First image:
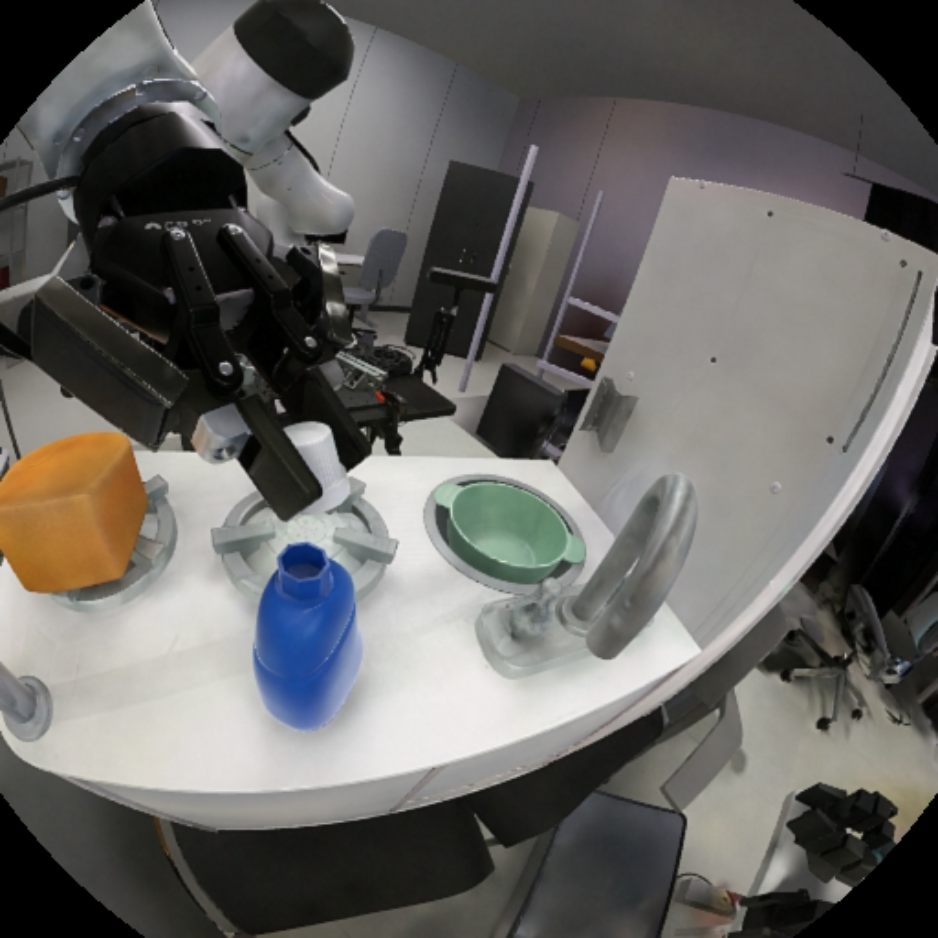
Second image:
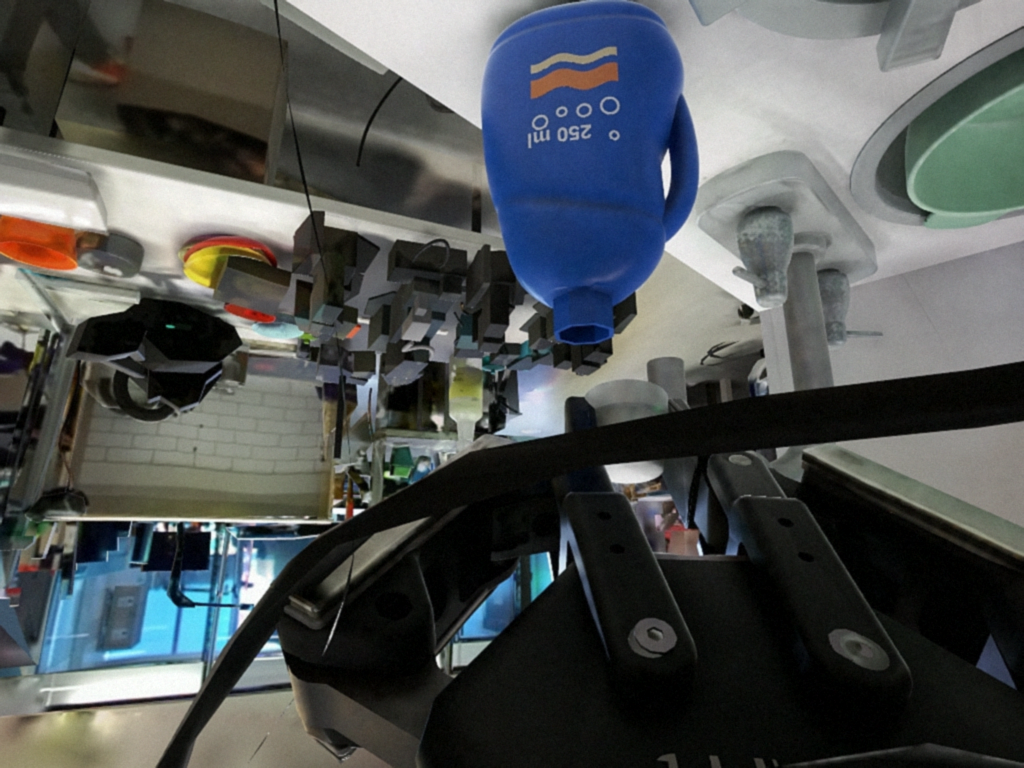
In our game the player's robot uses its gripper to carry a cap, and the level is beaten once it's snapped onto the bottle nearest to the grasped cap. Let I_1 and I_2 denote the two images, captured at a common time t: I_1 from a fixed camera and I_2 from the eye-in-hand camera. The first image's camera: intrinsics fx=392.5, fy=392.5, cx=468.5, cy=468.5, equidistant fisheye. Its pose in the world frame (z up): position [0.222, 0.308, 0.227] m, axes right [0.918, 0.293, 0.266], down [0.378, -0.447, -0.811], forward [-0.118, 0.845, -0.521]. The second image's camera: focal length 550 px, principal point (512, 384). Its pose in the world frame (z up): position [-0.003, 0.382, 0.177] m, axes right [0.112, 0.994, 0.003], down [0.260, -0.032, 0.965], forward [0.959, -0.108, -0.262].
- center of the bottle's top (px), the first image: (303, 560)
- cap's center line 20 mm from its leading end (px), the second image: (629, 461)
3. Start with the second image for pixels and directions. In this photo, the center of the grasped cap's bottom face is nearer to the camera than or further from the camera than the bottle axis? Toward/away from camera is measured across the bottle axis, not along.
nearer
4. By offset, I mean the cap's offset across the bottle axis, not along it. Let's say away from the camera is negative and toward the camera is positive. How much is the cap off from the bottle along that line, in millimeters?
+2 mm
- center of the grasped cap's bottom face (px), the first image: (315, 494)
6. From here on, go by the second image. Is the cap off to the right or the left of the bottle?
It's off to the right.
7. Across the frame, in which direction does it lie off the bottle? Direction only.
right
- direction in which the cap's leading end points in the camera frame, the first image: [-0.01, 0.87, 0.49]
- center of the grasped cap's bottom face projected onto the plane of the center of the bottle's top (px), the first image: (313, 539)
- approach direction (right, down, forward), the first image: [-0.27, 0.81, 0.52]
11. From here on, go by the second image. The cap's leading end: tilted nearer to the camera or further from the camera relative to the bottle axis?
further
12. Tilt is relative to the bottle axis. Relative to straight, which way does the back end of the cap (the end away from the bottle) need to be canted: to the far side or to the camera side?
Far side
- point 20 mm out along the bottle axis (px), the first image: (302, 520)
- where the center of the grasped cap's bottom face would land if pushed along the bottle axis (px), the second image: (621, 329)
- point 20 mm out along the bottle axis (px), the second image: (586, 395)
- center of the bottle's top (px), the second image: (584, 334)
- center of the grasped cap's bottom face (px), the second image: (625, 399)
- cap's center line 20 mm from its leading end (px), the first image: (304, 442)
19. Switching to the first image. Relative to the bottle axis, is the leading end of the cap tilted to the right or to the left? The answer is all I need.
right
